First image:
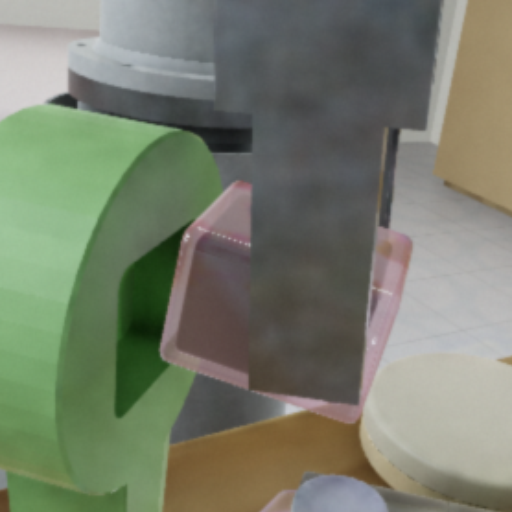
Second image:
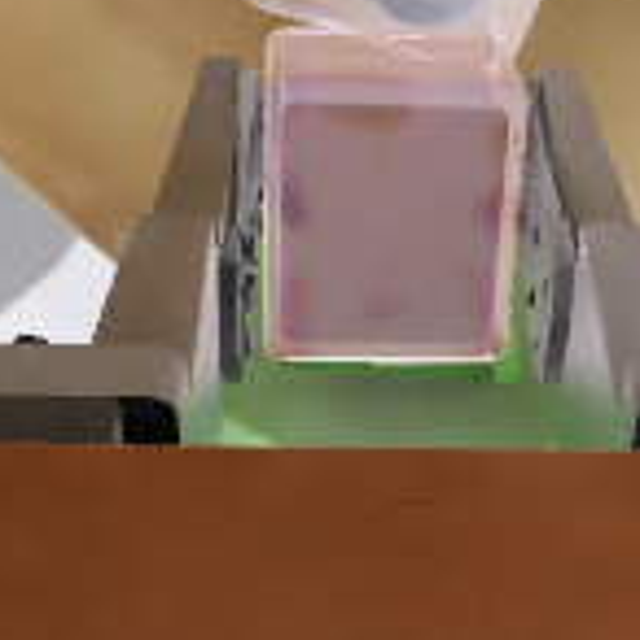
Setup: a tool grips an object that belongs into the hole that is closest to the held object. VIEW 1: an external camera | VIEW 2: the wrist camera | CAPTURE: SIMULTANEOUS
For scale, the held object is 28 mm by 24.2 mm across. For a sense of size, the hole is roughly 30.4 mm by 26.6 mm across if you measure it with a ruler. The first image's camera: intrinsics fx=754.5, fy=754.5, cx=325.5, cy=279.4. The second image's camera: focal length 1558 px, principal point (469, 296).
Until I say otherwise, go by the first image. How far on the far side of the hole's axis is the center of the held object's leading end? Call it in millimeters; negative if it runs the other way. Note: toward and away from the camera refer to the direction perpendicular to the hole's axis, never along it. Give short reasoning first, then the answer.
The first image: leading end at (198, 264), hole at (159, 313)
The second image: leading end at (379, 320), hole at (396, 315)
Let g be the gap along the axis, d the offset away from the first image's camera, and s the offset downward in the first image
s ≈ -9.5 mm
In the first image it looks 4.1 mm out along the axis: 0.93 g + 0.35 d + 0.01 s = 4.1
In the second image it looks -1.9 mm across the axis (right is positive): -0.93 d + 0.35 s = -1.9
Solving: g = 5.1 mm, d = -1.5 mm
Final answer: -1.5
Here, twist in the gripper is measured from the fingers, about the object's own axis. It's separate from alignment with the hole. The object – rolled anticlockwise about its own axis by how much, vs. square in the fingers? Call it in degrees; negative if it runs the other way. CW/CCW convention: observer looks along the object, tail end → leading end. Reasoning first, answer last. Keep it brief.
Across its leading end, its midline runs from (185, 324) to (212, 199)
Square in the fingers, that would run from (184, 326) to (213, 197)
So it's rolled about 3° anticlockwise
Final answer: 3
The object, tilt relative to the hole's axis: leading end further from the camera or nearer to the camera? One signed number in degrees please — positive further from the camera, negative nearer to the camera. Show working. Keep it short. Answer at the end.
If it were straight, the object would be seen about 71° from end-on
It's seen about 77° from end-on
Its tail end leans 77 - 71 = 6° further from the camera, so its leading end points nearer to the camera
Final answer: -6
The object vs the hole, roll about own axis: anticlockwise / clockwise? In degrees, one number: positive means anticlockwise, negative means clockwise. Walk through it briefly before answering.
Across its leading end, its midline runs from (185, 324) to (212, 199)
Matched to the hole, that would run from (184, 325) to (213, 198)
So it's rolled about 2° anticlockwise
Final answer: 2
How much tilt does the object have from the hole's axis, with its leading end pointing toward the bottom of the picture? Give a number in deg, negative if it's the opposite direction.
-5
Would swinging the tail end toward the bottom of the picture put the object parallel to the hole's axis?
No
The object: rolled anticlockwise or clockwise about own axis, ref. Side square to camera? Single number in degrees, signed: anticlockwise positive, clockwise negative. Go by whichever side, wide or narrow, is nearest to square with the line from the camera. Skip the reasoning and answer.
28
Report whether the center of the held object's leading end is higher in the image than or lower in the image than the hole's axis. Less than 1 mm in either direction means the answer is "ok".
Higher
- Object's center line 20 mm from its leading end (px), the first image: (311, 302)
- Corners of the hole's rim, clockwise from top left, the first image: (119, 273), (199, 214), (190, 343), (114, 426)
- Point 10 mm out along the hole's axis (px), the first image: (215, 326)
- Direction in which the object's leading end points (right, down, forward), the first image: [-0.95, -0.32, 0.05]
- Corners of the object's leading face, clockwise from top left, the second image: (262, 277), (481, 281), (508, 367), (262, 365)
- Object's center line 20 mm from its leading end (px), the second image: (387, 165)
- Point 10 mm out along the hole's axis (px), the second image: (405, 249)
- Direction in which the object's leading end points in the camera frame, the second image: [-0.07, 0.91, 0.42]
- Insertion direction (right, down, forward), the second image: [-0.14, 0.84, 0.53]
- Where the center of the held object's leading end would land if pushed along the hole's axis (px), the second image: (374, 354)
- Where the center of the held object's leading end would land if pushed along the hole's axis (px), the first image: (170, 258)
